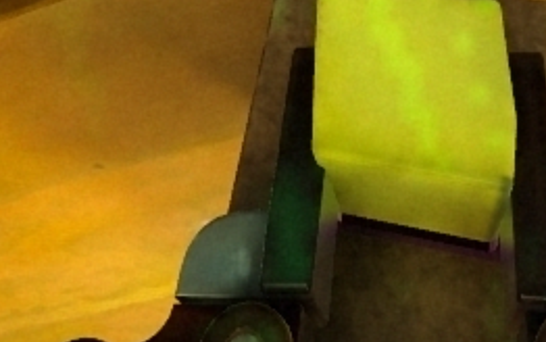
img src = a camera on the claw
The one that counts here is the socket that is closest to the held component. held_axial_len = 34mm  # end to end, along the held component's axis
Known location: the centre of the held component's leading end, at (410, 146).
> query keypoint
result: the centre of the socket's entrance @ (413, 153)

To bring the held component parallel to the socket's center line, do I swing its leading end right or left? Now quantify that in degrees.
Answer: left, 0.8°
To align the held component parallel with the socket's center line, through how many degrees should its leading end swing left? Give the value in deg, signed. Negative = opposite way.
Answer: 0.8
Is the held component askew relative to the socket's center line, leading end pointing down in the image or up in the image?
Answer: down
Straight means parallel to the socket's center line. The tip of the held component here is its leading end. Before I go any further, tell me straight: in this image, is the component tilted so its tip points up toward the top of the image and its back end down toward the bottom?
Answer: No
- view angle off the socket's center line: 12.7°
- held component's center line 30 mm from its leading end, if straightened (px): (411, 98)
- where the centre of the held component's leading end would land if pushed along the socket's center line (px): (410, 155)
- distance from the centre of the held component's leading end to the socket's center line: 0.7 mm
